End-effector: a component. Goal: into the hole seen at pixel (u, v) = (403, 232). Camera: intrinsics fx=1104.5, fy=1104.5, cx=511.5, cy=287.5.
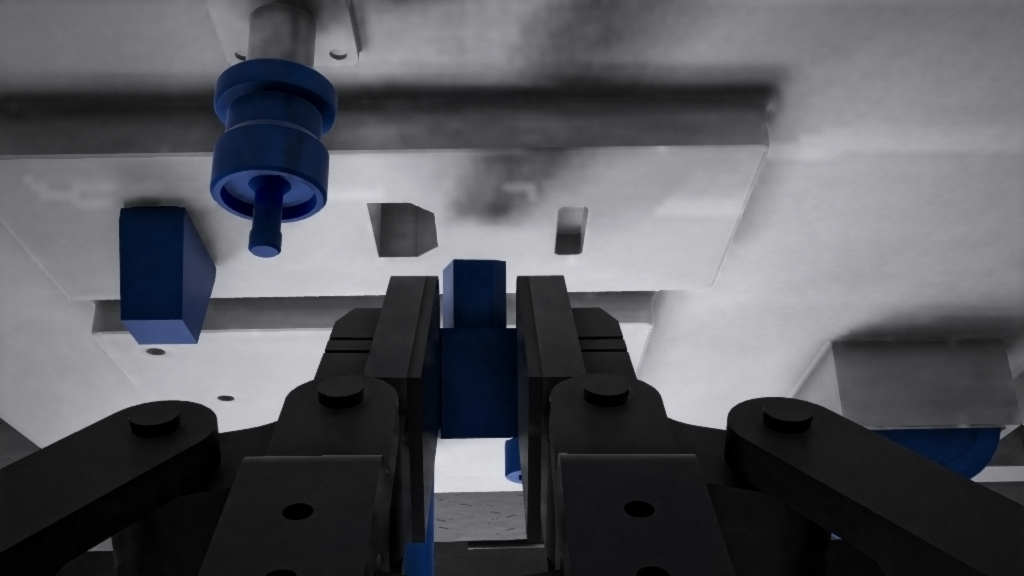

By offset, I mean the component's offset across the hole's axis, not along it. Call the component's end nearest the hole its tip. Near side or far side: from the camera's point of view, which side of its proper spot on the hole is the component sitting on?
Near side
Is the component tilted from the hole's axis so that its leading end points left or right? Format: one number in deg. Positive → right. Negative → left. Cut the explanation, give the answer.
-1
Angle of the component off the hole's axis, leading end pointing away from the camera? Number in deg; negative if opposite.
-20
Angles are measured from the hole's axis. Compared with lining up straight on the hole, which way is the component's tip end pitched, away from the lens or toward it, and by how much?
Toward the lens, 20°
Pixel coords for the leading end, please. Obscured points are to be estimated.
(473, 265)
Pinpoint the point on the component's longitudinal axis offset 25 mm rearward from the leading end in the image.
(474, 429)
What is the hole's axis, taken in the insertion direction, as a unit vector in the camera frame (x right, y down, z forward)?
[-0.02, -0.91, 0.42]
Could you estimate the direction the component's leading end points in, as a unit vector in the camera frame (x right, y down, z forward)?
[-0.01, -1.00, 0.08]
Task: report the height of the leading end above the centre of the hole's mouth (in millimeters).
8.9 mm
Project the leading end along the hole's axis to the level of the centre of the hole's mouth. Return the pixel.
(473, 214)
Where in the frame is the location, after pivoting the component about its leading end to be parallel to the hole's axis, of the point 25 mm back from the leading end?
(475, 421)
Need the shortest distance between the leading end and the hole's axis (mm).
12.7 mm
